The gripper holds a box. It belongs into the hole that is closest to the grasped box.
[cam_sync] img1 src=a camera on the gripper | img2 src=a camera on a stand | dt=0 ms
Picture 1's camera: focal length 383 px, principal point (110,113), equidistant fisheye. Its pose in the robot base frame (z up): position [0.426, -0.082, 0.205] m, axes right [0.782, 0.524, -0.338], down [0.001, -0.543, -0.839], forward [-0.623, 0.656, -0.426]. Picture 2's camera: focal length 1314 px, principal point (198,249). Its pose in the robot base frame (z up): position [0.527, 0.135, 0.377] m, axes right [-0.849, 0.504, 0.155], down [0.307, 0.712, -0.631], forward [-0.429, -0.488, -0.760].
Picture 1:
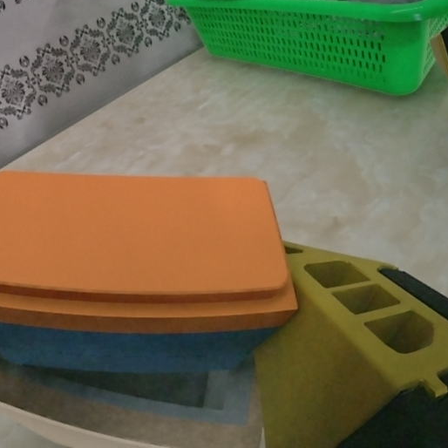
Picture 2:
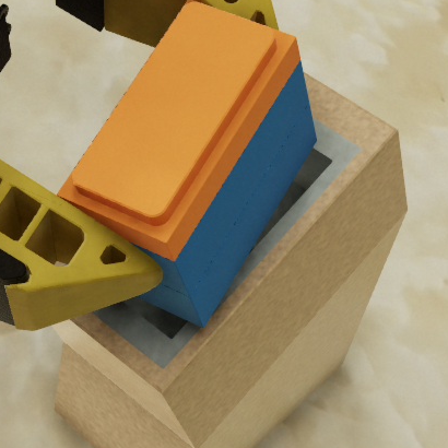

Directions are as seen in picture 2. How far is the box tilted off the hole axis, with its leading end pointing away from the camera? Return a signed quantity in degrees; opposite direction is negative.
0
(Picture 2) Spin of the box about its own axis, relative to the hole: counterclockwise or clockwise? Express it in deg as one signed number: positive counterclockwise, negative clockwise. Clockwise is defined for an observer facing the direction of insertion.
12
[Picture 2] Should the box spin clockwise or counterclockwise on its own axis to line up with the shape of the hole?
Clockwise
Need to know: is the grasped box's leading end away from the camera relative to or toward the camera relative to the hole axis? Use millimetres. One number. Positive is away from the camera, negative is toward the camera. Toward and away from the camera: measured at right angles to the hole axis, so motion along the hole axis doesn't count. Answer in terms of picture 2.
-2.4
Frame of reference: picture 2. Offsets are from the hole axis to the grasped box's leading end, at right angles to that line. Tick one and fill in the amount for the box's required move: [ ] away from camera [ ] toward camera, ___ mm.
Away from camera, 2.4 mm
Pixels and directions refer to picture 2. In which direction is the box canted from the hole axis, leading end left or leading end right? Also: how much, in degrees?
1 degree left
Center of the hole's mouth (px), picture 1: (121,335)
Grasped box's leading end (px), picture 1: (122,322)
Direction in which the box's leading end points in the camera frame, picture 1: [0.01, 0.77, 0.63]
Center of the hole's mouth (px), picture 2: (206,214)
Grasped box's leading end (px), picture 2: (212,210)
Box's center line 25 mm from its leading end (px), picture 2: (195,163)
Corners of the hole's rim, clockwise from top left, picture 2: (237,99), (333,160), (171,339), (78,267)
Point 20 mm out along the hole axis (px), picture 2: (191,178)
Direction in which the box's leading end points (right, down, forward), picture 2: [0.19, 0.46, 0.87]
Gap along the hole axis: 4.4 mm
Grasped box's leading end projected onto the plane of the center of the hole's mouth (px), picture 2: (215,218)
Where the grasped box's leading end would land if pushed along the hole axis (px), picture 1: (122,326)
